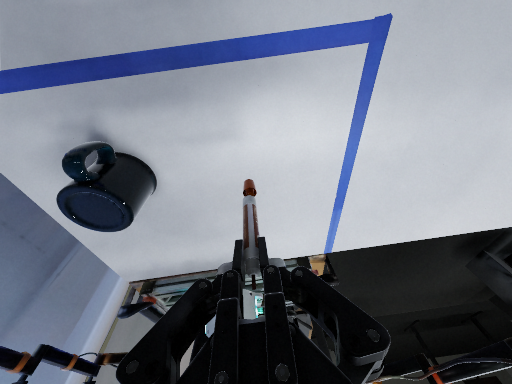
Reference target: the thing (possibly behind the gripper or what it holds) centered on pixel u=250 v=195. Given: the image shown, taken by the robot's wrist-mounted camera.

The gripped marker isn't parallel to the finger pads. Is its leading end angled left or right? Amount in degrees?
0°
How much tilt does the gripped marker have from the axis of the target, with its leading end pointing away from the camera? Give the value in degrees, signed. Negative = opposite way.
4
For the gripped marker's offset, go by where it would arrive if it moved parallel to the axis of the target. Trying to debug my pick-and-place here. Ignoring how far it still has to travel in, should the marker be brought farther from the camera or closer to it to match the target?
Closer
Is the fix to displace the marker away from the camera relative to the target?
No
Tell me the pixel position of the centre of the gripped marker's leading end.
(249, 200)
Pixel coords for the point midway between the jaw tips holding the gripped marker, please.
(251, 246)
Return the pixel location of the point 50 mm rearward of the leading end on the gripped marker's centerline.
(250, 228)
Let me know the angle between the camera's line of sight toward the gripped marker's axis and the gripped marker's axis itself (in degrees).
36°
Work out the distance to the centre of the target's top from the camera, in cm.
23.4 cm
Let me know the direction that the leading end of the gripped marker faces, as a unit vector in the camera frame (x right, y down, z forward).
[-0.06, -0.55, 0.83]
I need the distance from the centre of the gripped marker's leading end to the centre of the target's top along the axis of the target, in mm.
3.3 mm
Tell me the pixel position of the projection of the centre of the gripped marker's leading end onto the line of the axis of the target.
(250, 197)
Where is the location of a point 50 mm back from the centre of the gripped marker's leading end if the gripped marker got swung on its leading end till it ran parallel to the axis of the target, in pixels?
(251, 230)
